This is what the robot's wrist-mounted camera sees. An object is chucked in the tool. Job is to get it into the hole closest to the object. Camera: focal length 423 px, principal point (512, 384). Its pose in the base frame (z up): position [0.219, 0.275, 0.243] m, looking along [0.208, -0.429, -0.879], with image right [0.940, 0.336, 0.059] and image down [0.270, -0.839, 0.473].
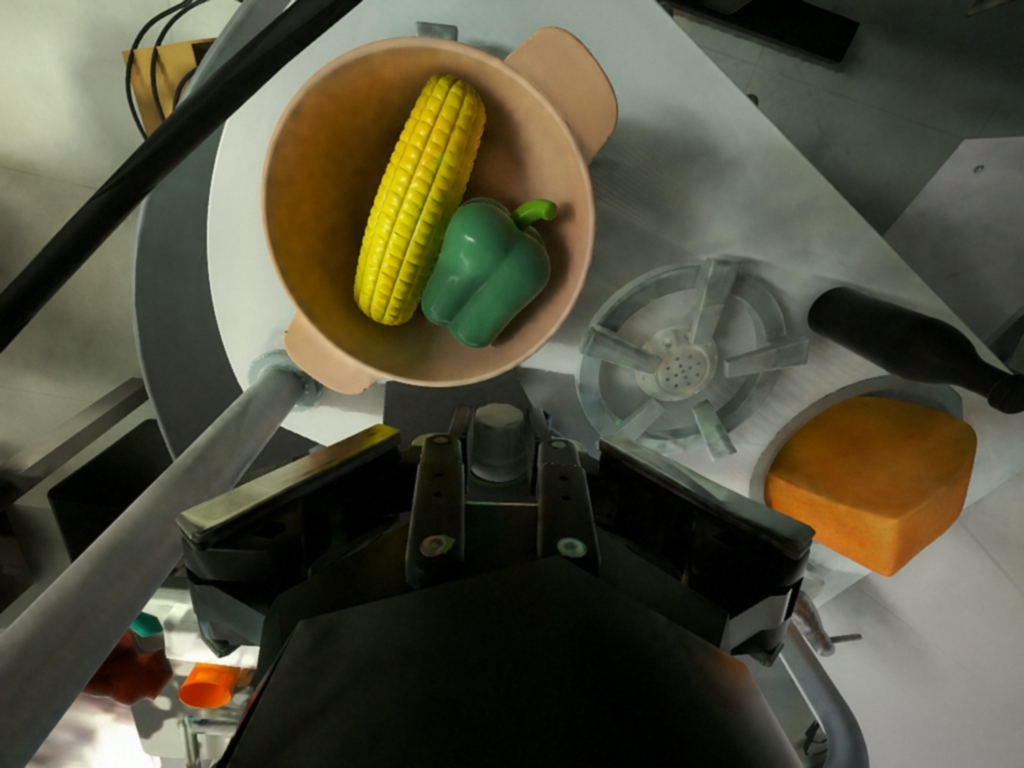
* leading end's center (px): (498, 463)
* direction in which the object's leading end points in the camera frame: [-0.02, 0.89, 0.46]
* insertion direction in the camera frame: [0.03, 0.88, 0.48]
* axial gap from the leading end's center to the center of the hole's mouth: 2.4 mm
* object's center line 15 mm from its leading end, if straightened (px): (496, 433)
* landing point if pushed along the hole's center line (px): (498, 467)
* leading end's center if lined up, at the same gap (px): (498, 456)
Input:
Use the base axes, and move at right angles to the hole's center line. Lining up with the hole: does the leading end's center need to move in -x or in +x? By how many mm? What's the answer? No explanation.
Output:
0.1 mm +x
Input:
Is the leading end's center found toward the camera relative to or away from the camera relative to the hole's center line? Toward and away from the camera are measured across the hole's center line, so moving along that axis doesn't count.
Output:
toward
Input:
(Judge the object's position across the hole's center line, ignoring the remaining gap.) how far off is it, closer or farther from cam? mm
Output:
closer, 4.6 mm
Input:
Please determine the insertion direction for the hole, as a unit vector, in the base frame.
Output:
[0.37, -0.93, 0.00]
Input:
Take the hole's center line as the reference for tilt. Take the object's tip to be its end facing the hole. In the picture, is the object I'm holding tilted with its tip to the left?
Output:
Yes
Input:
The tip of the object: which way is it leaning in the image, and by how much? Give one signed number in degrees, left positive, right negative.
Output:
3°
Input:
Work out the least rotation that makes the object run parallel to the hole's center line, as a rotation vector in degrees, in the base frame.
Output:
[1, 0, 3]
